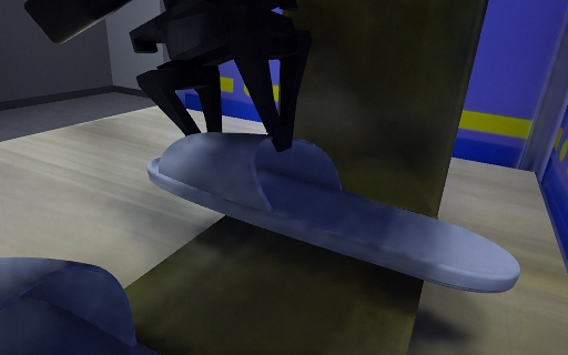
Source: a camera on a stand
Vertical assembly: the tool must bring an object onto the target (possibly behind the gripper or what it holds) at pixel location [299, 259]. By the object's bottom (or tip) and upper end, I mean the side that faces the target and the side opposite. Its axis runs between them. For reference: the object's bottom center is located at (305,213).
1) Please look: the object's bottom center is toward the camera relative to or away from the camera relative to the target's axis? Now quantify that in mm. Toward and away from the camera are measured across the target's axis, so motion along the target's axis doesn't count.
away, 28.8 mm

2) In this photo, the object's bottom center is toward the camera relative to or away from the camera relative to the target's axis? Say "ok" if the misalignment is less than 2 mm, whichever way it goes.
away

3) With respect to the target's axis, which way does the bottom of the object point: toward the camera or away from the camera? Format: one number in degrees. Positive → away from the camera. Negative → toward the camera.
-10

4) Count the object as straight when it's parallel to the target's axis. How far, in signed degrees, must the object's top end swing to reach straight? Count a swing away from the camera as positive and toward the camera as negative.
-10°

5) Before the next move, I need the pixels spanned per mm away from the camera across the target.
0.9

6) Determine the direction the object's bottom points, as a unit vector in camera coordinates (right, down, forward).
[-0.16, 0.96, 0.23]

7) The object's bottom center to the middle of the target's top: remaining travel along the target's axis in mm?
18.7 mm

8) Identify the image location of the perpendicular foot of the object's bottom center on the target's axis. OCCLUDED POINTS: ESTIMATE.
(301,234)

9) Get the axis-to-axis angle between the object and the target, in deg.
11°
